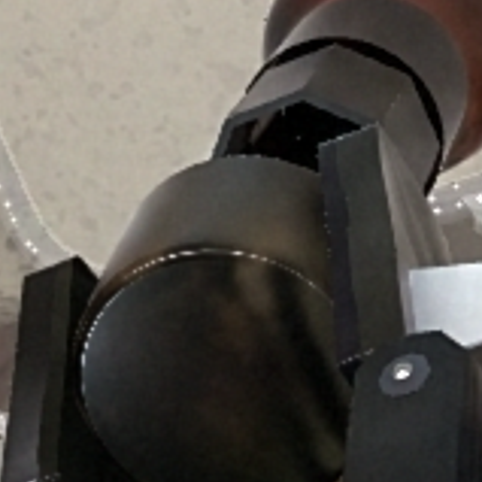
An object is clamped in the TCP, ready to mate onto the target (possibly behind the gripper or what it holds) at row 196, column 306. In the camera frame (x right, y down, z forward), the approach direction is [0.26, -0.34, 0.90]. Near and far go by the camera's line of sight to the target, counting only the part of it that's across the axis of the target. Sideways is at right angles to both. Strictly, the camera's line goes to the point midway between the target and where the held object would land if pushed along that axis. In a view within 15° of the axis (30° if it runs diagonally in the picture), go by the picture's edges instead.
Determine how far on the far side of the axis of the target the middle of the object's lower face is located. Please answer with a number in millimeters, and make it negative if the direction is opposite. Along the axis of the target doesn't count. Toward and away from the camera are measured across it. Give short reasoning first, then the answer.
Leading end at [252, 285], target at [306, 196]
Gap along the axis ≈ 17.8 mm
Pushed straight on, it lands at [285, 231]
Its miss has a component of 40.8 px further from the camera
Scale that way ≈ 6.95 px/mm
Offset = 40.8 / 6.95 = 5.9 mm
Answer: +5.9

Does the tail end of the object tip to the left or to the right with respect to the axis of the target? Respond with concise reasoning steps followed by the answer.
Leading end at [252, 285]
20 mm back along its center line: [230, 365]
If it were straight, that would be at [208, 358]
The difference has a component of 23.0 px to the right
At about 9.11 px/mm, that's 23.0 / 9.11 = 2.5 mm
Its tail end leans asin(2.5 / 20) = 7° that way, so its leading end points to the left
Answer: Right
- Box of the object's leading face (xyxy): [116, 153, 392, 408]
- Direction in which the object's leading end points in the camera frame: [0.14, -0.38, 0.91]
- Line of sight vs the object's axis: 27°
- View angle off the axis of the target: 24°
